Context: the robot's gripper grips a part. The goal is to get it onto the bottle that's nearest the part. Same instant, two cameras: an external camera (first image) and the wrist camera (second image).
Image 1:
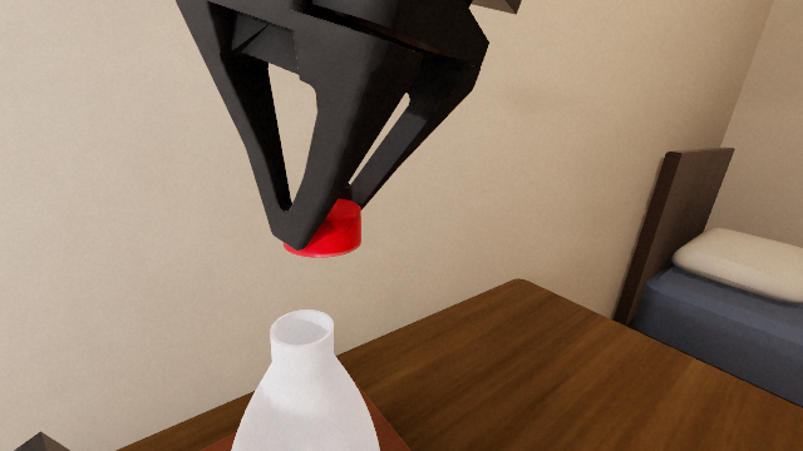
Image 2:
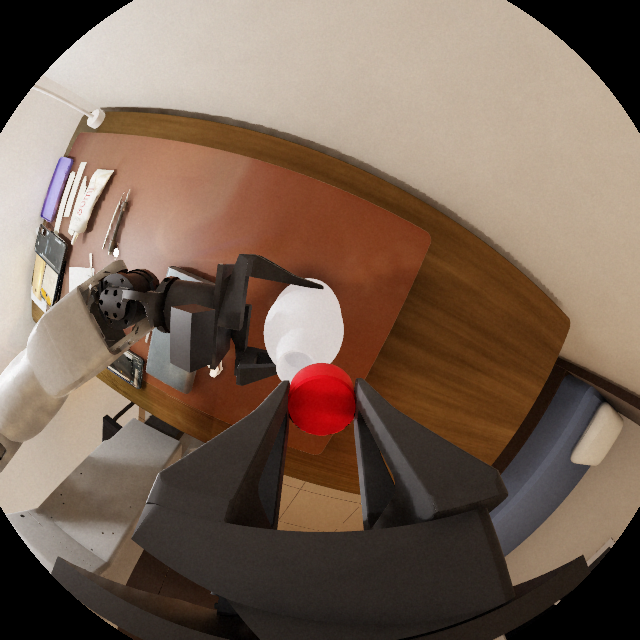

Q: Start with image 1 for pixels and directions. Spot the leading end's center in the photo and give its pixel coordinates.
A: x=323, y=242
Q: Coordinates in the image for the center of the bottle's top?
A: x=302, y=326
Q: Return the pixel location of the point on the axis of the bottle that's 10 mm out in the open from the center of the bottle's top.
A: x=301, y=305
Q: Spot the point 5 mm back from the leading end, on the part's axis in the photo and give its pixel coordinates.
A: x=323, y=231
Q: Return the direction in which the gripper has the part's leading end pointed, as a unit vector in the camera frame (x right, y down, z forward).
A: [-0.04, 0.95, 0.32]
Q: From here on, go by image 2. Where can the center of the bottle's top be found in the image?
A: x=296, y=369
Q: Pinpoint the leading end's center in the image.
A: x=321, y=392
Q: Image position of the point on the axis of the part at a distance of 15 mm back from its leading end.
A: x=322, y=408
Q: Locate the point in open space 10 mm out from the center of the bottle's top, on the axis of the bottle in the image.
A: x=295, y=376
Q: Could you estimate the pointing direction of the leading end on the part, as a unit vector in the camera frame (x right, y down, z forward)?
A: [-0.01, -0.18, 0.98]
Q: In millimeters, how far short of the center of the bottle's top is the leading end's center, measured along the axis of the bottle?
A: 31.7 mm
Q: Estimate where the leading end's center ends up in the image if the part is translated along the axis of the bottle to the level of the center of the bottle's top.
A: x=320, y=367
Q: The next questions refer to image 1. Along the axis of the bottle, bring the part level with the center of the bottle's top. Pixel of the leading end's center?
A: x=324, y=309
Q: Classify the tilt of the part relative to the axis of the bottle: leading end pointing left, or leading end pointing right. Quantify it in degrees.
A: Right, 0.9°
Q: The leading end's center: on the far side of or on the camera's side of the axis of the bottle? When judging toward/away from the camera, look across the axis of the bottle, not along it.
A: Far side
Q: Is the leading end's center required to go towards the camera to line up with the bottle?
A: Yes
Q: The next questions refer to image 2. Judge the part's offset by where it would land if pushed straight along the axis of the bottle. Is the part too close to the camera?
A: Yes.
